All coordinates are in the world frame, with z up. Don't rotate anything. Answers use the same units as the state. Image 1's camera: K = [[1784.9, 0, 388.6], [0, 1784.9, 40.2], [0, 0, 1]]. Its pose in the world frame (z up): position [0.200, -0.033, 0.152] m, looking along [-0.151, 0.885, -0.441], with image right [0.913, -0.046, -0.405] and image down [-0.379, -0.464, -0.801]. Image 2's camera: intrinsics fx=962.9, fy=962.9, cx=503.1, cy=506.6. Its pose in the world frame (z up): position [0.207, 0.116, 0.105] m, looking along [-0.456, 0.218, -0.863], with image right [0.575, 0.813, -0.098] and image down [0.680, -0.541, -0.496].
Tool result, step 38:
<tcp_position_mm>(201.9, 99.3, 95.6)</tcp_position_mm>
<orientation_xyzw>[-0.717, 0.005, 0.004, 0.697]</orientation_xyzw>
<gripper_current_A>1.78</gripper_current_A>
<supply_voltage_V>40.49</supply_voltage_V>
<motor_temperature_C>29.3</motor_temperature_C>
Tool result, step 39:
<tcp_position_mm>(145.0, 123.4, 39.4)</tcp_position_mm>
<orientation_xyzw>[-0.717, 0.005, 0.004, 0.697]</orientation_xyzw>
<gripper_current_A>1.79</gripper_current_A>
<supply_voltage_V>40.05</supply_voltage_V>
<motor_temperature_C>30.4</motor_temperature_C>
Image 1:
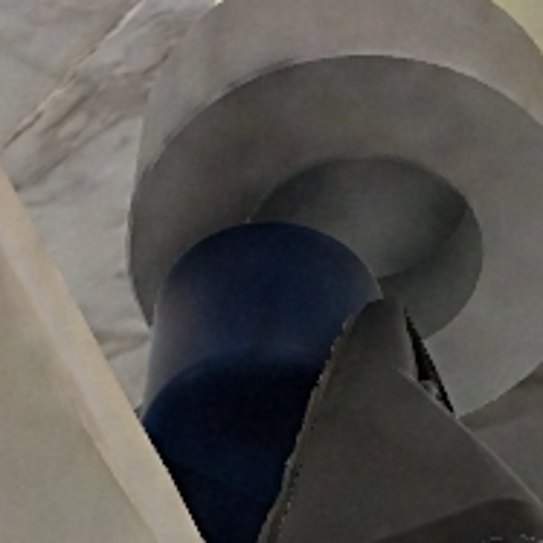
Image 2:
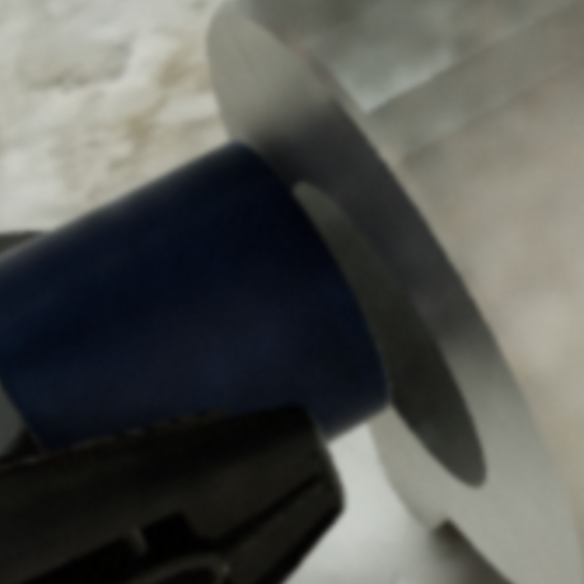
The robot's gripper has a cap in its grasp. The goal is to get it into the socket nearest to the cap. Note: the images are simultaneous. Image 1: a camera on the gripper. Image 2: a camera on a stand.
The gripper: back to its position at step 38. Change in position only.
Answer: (56.9, -24.1, 56.2)
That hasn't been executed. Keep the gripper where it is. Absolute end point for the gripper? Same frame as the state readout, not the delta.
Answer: (145.0, 123.4, 39.4)
